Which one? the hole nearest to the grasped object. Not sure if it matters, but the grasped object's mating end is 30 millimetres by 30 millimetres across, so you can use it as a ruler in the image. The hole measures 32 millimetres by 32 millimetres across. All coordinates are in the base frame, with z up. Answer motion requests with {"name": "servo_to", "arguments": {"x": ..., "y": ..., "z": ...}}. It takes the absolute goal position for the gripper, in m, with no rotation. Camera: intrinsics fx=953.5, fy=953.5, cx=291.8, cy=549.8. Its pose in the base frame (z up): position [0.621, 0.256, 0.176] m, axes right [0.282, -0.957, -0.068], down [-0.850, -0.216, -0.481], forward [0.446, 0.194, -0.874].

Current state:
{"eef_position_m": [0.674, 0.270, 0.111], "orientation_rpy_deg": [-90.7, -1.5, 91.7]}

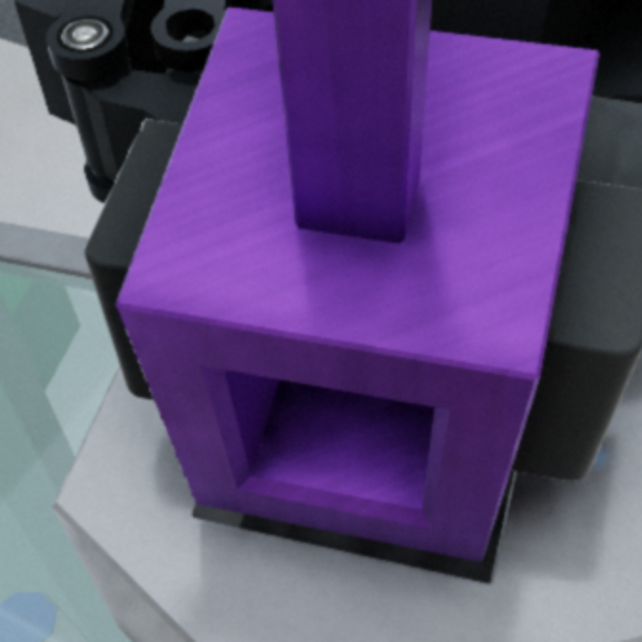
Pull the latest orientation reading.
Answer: [-90.7, -1.5, 91.7]

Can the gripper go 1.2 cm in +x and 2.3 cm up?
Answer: {"name": "servo_to", "arguments": {"x": 0.686, "y": 0.270, "z": 0.134}}

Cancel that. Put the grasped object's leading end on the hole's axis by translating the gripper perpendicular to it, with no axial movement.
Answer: {"name": "servo_to", "arguments": {"x": 0.674, "y": 0.269, "z": 0.111}}
